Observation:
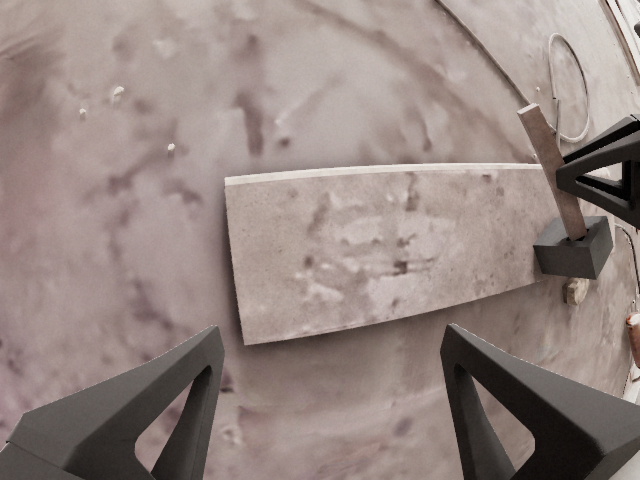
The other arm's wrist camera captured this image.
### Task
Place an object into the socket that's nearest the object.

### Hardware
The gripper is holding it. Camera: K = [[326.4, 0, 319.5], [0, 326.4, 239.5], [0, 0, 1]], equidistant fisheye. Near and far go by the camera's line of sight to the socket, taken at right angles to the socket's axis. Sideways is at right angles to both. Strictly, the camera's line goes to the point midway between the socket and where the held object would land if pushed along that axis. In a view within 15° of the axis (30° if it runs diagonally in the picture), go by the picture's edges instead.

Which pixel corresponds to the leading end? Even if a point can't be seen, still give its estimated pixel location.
(577, 233)
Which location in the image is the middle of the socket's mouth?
(577, 234)
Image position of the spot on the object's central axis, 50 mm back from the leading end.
(558, 178)
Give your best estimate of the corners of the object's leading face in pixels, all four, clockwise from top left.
(566, 233), (582, 226), (588, 234), (571, 242)
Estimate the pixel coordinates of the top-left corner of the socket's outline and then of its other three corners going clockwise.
(573, 228), (589, 228), (582, 240), (565, 240)
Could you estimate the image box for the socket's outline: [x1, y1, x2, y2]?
[565, 228, 589, 240]
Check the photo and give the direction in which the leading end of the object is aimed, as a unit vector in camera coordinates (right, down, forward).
[0.55, 0.81, 0.19]
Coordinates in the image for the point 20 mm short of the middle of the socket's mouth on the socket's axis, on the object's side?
(571, 213)
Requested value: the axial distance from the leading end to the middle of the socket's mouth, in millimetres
1.9 mm
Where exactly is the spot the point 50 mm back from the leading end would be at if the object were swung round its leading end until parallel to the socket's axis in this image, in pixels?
(558, 177)
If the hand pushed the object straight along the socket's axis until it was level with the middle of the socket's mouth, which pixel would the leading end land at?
(577, 235)
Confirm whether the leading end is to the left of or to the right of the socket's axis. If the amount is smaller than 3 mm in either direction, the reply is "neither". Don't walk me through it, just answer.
neither
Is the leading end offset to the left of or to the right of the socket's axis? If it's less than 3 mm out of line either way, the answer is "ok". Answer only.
ok
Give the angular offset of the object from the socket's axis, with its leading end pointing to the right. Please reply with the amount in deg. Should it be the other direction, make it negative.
1
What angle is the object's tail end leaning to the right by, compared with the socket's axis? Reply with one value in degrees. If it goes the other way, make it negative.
-1
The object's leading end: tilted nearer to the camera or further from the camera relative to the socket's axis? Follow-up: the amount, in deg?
Further, 1°
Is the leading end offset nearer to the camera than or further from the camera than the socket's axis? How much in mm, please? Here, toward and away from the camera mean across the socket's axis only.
Nearer, 2.1 mm
